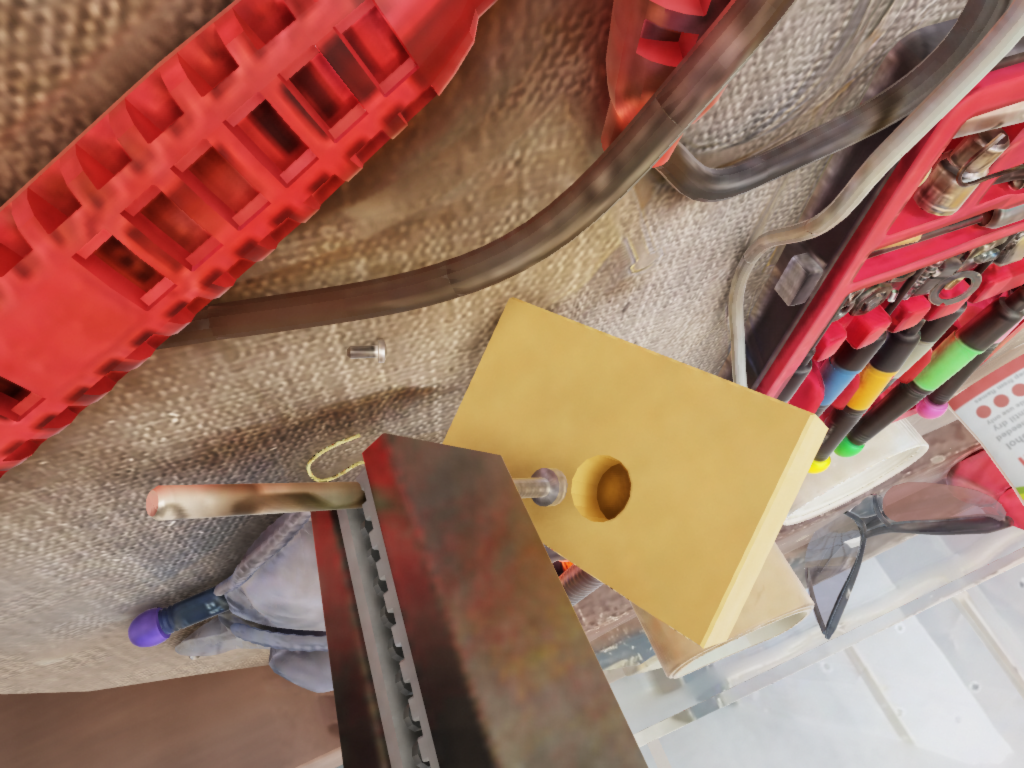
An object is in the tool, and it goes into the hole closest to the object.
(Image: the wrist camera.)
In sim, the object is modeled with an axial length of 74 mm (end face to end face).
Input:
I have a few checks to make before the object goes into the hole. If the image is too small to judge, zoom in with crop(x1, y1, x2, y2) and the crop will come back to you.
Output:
crop(500, 400, 680, 580)
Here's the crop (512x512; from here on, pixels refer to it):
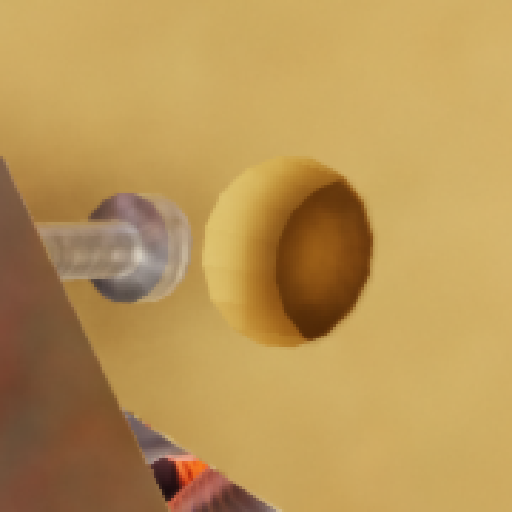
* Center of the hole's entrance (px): [286, 251]
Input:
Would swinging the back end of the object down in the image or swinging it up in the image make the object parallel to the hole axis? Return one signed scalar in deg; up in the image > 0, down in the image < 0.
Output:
7.5
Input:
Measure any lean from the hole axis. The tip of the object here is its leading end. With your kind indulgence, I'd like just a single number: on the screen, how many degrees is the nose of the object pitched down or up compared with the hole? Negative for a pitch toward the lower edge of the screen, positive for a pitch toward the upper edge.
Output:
+7.5°
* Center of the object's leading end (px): [156, 246]
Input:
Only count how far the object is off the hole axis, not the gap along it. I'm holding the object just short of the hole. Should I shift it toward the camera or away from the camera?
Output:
I should shift it toward the camera.
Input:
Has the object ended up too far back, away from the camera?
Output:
Yes
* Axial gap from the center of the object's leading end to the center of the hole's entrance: 6.2 mm
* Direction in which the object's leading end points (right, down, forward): [0.62, 0.10, 0.78]
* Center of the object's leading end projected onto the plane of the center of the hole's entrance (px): [199, 255]
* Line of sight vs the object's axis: 34.4 deg
